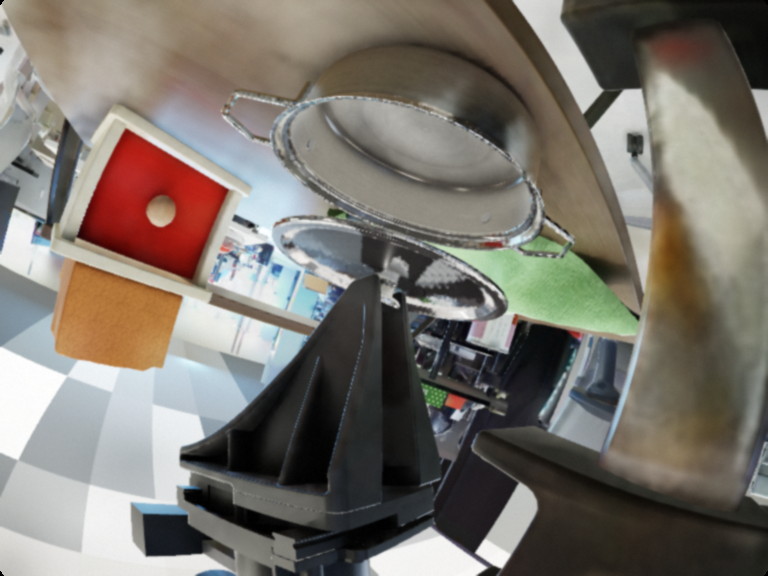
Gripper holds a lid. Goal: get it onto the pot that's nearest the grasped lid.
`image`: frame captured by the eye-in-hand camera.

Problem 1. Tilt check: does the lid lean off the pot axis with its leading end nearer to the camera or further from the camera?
further
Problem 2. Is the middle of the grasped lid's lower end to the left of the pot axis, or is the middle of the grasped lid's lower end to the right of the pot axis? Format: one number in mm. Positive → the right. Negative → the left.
+5.4
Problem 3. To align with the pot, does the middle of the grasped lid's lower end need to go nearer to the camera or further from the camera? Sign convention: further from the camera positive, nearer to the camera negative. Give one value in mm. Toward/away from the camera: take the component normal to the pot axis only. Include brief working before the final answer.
Leading end at x=387, y=275, pot at x=401, y=194
Gap along the axis ≈ 25.4 mm
Pushed straight on, it lands at x=407, y=219
Its miss has a component of 21.5 px further from the camera
Scale that way ≈ 0.91 px/mm
Offset = 21.5 / 0.91 = 23.6 mm
=> -23.6
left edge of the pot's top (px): x=273, y=154
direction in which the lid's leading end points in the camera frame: [0.31, -0.92, 0.22]
